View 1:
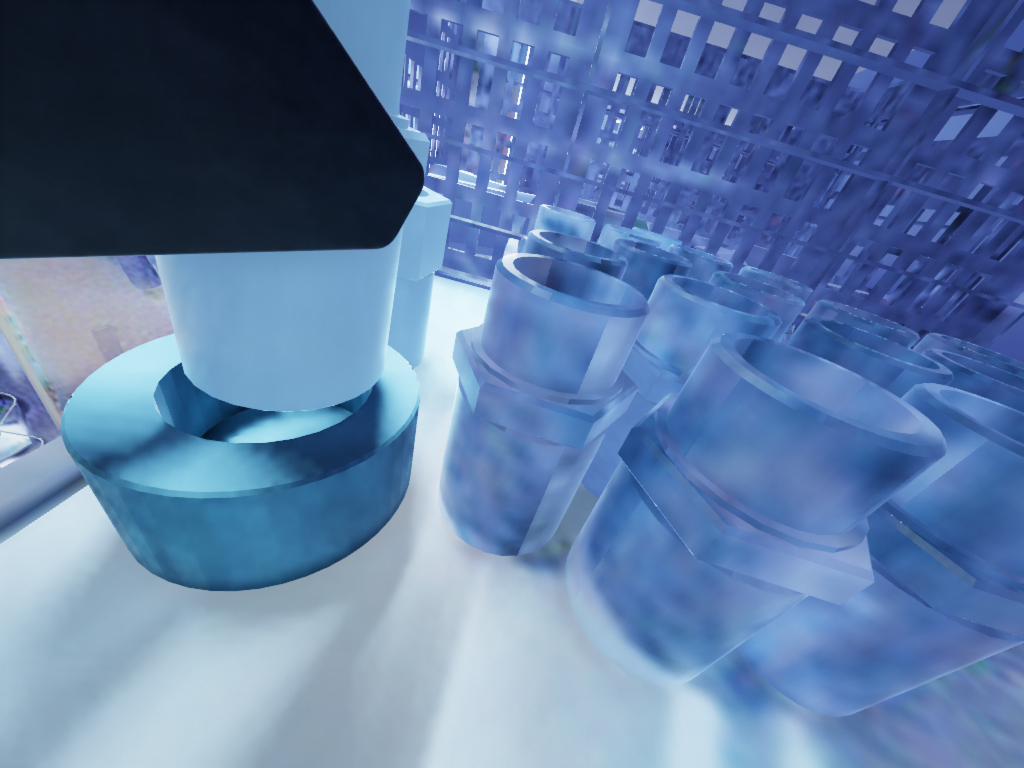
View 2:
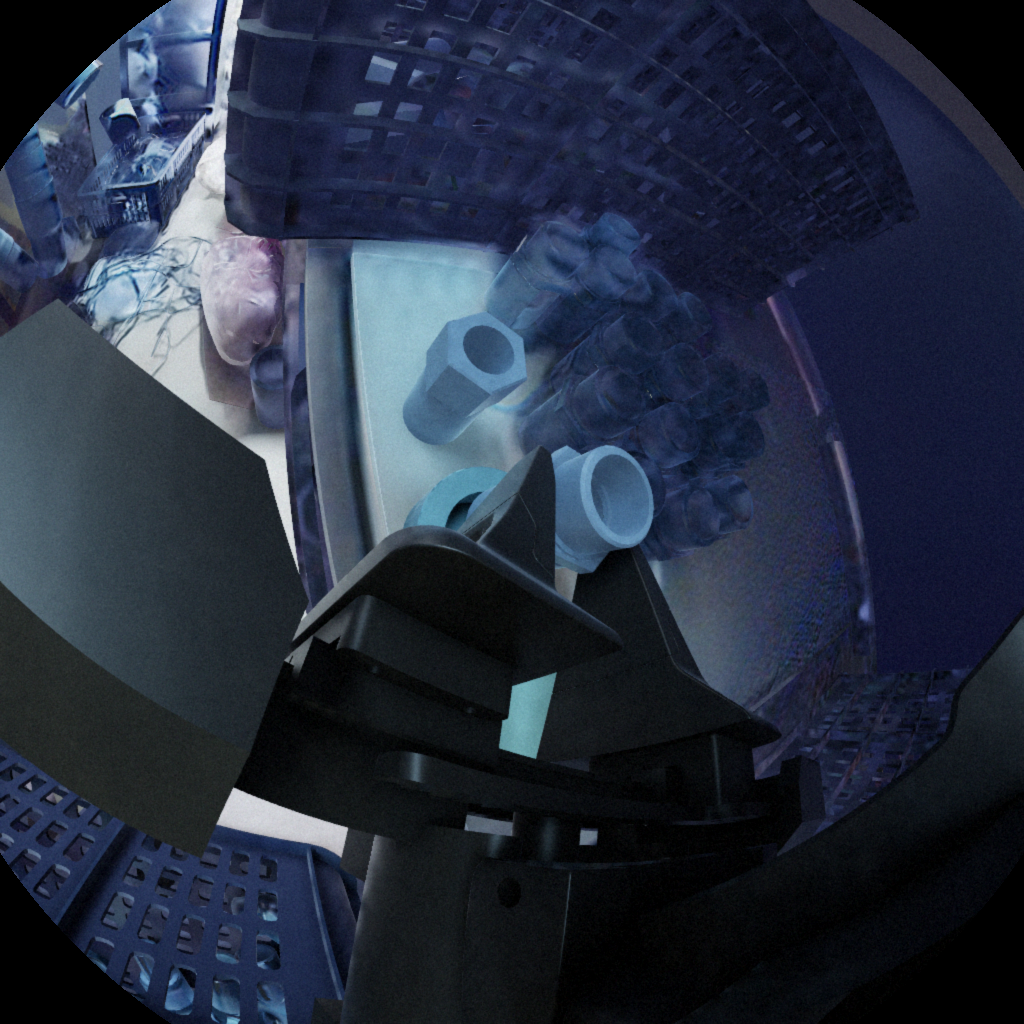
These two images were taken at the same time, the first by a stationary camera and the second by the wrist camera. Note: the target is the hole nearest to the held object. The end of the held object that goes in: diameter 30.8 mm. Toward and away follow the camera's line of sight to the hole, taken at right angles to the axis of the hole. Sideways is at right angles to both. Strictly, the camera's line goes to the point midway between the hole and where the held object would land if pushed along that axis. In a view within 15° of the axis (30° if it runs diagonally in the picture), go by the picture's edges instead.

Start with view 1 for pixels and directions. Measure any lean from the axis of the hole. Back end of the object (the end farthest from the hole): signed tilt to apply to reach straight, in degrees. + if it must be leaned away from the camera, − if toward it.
3.6°

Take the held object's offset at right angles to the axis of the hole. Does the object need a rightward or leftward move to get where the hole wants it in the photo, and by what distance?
Leftward, 3.3 mm

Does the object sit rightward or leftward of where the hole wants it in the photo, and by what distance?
Rightward, 3.3 mm

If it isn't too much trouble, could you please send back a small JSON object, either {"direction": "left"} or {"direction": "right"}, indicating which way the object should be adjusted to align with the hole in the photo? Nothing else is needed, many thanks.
{"direction": "left"}

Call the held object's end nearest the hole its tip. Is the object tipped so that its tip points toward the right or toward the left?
Its tip points toward the left.

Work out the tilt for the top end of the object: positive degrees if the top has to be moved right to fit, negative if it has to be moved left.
-2.9°

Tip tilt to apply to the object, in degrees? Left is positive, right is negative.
-2.9°
